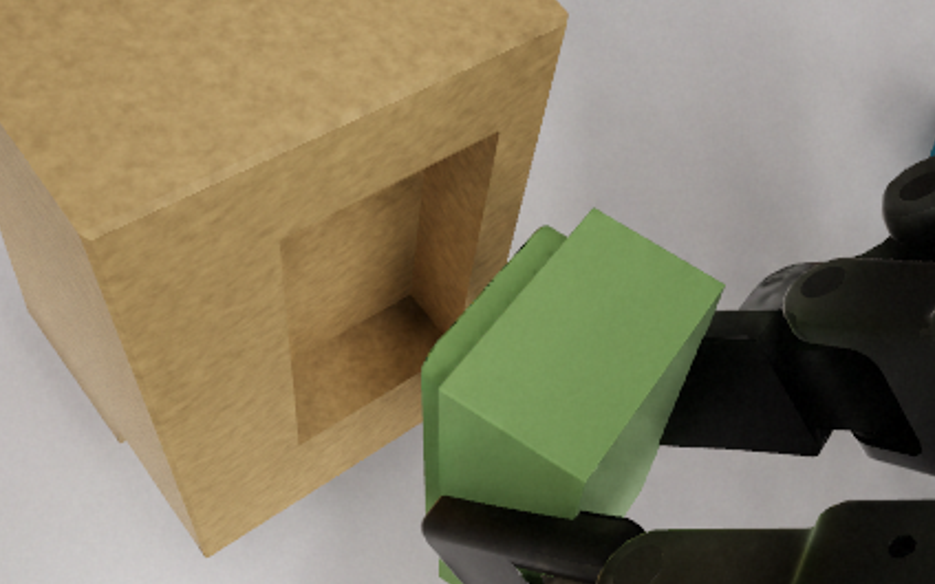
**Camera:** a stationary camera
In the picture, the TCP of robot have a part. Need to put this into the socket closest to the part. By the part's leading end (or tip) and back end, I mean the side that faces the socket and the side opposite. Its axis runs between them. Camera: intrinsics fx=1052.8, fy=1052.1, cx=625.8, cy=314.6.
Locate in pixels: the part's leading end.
[479, 397]
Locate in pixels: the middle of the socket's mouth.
[387, 307]
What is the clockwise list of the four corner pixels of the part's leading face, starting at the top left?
[549, 213], [519, 420], [424, 542], [418, 361]
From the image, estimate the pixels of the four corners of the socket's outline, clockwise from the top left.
[279, 240], [500, 130], [455, 350], [299, 445]
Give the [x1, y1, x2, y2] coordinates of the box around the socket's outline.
[279, 130, 500, 445]
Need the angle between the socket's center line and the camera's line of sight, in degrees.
67°
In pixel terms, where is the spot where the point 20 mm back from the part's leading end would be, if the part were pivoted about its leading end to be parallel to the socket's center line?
[566, 505]
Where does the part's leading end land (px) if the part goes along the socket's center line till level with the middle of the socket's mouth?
[393, 288]
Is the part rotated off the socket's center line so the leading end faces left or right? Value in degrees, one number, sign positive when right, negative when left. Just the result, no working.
-18
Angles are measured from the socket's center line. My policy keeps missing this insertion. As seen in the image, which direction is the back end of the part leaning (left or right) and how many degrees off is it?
Right, 18 degrees
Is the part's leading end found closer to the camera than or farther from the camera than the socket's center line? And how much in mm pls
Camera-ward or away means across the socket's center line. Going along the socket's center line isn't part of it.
Closer, 4.5 mm
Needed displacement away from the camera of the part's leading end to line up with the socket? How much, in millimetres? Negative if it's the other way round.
4.5
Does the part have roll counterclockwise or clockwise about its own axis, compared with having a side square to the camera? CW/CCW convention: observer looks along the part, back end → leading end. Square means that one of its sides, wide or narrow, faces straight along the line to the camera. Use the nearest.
Clockwise
